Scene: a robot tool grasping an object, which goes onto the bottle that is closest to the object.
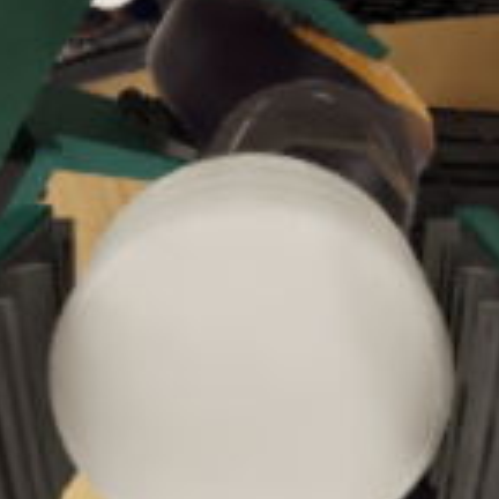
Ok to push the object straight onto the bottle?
Not yet. Tilt the object's back end 7 deg further from the camera, pivoting on its leading end. Shift the object 9.2 mm to the right and 6.1 mm further from the camera. Then guide it straight on.
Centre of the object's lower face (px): [252, 319]
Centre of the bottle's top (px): [318, 228]
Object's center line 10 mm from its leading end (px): [251, 361]
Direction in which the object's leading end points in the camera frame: [0.00, -0.40, 0.92]
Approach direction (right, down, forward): [0.01, -0.51, 0.86]
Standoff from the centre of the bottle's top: 36.1 mm
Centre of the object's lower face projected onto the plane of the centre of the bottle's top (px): [256, 196]
